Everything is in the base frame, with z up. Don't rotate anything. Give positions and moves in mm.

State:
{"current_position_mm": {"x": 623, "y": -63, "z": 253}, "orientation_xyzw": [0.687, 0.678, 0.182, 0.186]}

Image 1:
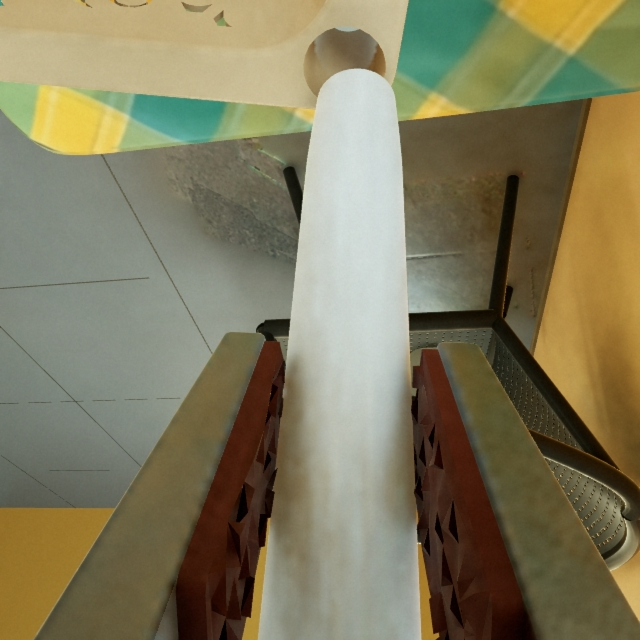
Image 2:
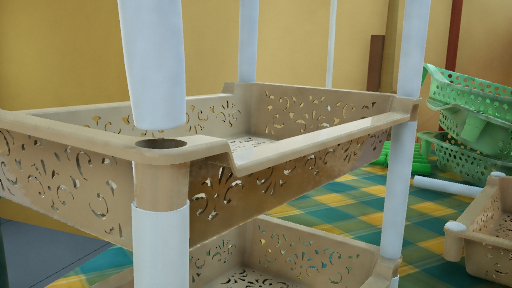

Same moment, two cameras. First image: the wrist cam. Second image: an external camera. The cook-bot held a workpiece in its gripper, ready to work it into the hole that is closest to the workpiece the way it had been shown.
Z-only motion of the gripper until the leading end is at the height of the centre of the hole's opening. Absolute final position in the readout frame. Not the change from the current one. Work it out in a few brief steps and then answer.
Now at {"x": 623, "y": -63, "z": 253}
Move by {"x": 0, "y": 0, "z": -7}
x: 623 + 0 = 623
y: -63 + 0 = -63
z: 253 - 7 = 246
Final answer: {"x": 623, "y": -63, "z": 246}
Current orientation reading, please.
[0.687, 0.678, 0.182, 0.186]
